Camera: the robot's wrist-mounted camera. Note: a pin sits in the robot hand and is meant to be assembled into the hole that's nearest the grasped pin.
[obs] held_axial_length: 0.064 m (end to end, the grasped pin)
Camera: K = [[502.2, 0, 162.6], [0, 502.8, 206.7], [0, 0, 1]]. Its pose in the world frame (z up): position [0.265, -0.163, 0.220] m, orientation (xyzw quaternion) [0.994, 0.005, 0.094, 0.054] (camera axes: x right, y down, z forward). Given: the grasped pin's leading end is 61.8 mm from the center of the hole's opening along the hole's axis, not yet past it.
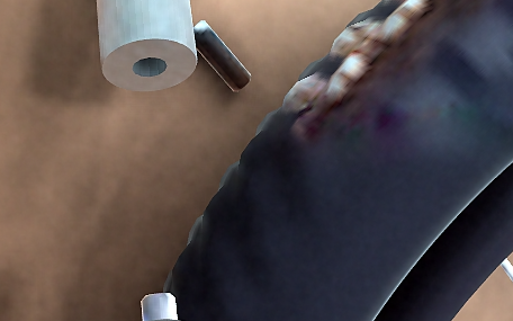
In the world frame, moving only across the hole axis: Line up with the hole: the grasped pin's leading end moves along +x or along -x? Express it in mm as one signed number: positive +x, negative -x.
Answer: 4.9
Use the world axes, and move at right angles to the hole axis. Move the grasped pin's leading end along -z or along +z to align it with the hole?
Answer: -z
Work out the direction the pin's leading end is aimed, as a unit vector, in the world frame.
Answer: [-0.04, 0.92, -0.39]
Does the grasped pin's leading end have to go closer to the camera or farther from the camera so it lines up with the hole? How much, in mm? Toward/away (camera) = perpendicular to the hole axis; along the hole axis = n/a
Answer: 8.7 mm farther
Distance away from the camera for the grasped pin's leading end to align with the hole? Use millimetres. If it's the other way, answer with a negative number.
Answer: 8.7
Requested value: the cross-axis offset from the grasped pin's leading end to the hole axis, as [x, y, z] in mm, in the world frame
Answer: [4.9, -2.9, -7.3]
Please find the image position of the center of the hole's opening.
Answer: (149, 67)
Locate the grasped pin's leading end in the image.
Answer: (157, 294)
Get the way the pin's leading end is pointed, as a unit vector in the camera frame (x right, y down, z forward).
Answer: [-0.10, -0.96, 0.28]
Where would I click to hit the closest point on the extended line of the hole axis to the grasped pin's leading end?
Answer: (172, 297)
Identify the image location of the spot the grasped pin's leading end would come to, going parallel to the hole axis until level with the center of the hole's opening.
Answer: (135, 49)
